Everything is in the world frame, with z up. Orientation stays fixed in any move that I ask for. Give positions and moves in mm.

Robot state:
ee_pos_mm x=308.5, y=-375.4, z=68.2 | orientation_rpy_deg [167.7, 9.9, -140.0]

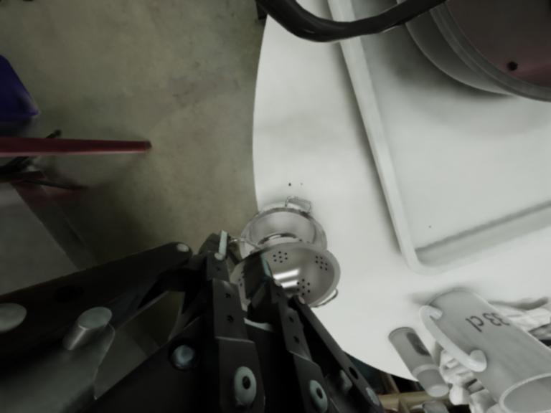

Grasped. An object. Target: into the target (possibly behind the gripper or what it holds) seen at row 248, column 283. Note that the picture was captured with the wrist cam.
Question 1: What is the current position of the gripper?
x=308.5, y=-375.4, z=68.2
